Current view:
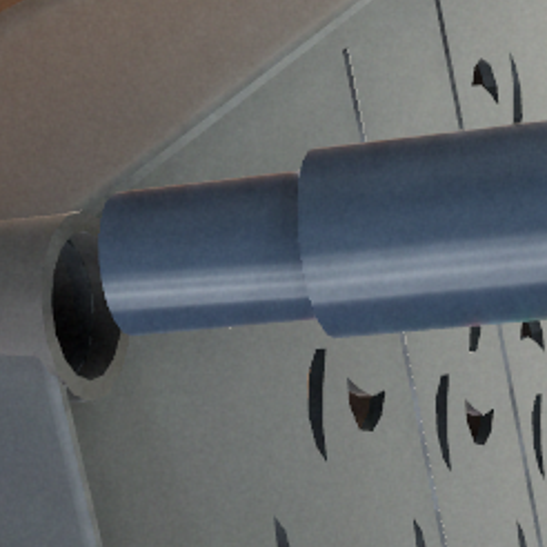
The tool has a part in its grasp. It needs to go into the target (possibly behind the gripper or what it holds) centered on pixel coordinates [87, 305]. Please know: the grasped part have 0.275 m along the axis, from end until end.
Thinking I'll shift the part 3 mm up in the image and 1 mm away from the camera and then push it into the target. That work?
Not yet. That move goes the wrong way. Tilt the part's tail end 6° toward the camera, pivoting on its leading end. Shift the part 3 mm down in the image and 1 mm away from the camera. Then slide it straight in.
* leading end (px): (125, 263)
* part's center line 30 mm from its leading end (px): (466, 227)
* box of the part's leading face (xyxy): [98, 192, 151, 335]
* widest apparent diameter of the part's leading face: 143 px
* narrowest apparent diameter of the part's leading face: 50 px
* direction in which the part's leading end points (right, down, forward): [-0.92, 0.13, 0.36]
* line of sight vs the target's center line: 62°
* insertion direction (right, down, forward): [-0.88, 0.11, 0.46]
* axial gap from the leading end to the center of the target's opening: 5 mm
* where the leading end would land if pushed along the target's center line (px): (79, 266)
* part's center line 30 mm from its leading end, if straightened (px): (457, 239)
